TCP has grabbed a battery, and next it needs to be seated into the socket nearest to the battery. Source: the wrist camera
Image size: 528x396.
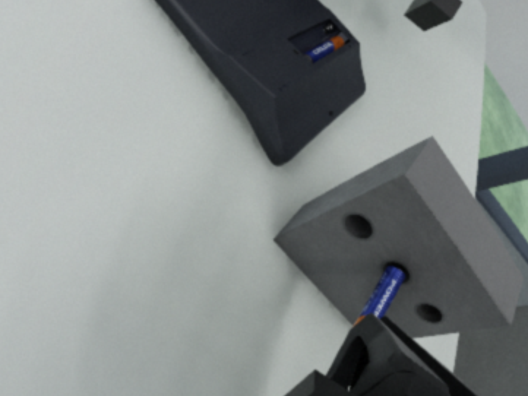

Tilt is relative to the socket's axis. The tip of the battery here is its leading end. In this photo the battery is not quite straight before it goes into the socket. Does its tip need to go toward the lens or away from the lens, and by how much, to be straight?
Away from the lens, 19.3°
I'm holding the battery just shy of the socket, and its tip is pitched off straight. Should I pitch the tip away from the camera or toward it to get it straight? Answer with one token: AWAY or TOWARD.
AWAY
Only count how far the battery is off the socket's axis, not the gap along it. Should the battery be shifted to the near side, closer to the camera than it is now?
No
